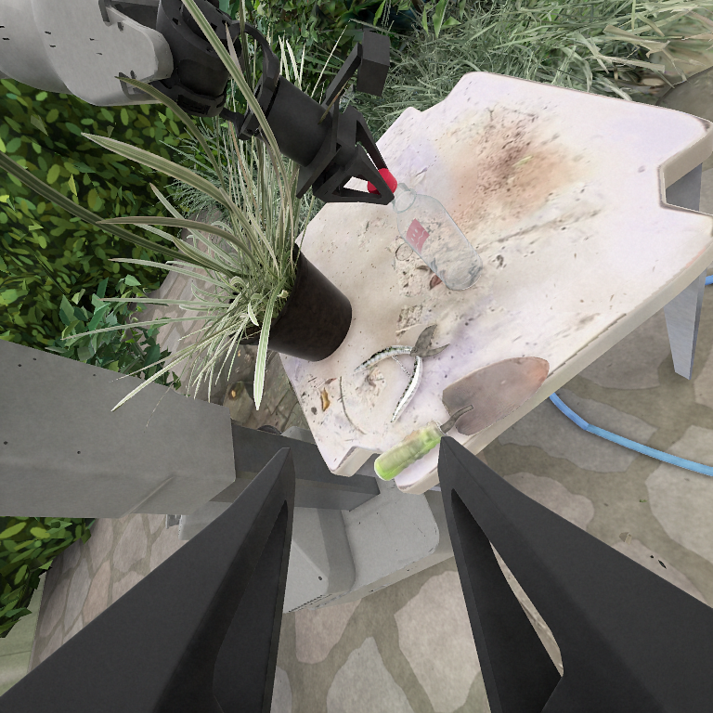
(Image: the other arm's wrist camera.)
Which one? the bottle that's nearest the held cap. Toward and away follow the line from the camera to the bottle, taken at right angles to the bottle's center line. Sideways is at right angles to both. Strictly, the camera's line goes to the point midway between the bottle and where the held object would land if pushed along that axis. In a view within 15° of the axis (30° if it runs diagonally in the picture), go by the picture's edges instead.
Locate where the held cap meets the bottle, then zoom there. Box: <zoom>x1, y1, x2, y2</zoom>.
<zoom>320, 160, 420, 260</zoom>
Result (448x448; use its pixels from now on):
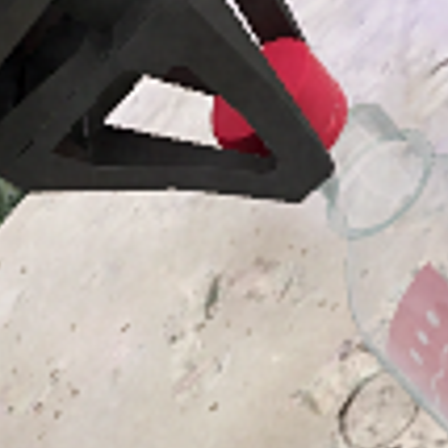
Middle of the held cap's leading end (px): [296, 136]
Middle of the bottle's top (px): [345, 144]
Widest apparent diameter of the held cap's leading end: 130 px
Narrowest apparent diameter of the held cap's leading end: 68 px
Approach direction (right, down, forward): [0.62, 0.34, 0.70]
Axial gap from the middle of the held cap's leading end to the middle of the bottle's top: 0.0088 m
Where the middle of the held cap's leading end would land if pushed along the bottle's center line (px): [315, 158]
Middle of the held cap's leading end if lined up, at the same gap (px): [326, 121]

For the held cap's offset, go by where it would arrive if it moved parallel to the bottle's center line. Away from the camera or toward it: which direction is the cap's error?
Away from the camera.

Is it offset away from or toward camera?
Away

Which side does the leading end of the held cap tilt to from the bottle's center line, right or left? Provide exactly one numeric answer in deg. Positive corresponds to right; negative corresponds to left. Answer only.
-1
